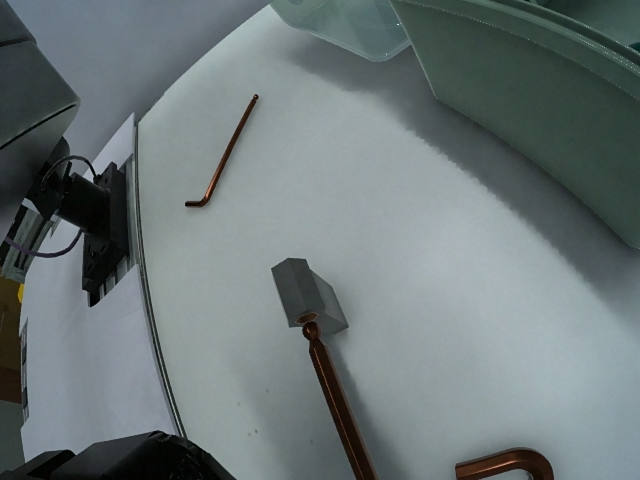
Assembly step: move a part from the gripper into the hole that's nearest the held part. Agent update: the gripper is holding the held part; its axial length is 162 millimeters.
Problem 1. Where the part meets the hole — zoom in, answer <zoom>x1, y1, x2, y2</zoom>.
<zoom>260, 280, 360, 380</zoom>
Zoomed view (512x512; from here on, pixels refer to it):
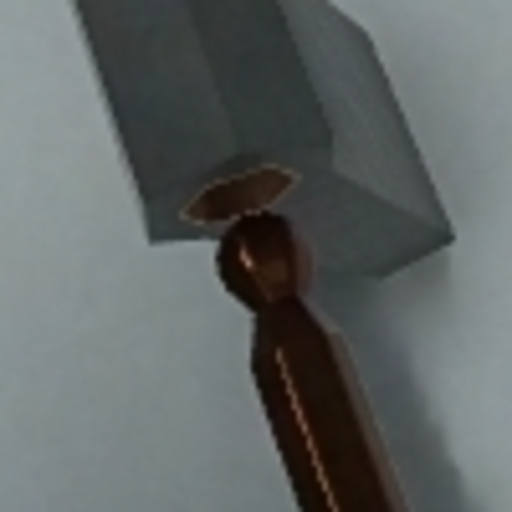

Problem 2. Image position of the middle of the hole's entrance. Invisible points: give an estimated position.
[240, 196]

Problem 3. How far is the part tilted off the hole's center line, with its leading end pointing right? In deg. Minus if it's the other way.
+1.5

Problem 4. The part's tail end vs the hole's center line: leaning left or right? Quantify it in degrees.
1.5° left

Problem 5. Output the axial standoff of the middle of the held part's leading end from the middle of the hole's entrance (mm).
2.6

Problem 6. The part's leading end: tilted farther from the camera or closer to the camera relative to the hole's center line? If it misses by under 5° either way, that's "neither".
neither

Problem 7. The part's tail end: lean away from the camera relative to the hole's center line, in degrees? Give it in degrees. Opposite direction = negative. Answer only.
+1.3

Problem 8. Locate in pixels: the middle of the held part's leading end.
[251, 220]

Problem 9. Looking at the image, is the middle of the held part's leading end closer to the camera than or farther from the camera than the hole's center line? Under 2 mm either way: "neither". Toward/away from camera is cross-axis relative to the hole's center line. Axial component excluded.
neither

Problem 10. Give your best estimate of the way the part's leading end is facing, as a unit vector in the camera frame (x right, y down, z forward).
[-0.32, -0.78, 0.53]

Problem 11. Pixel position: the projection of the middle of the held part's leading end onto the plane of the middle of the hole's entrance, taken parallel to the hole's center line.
[242, 195]
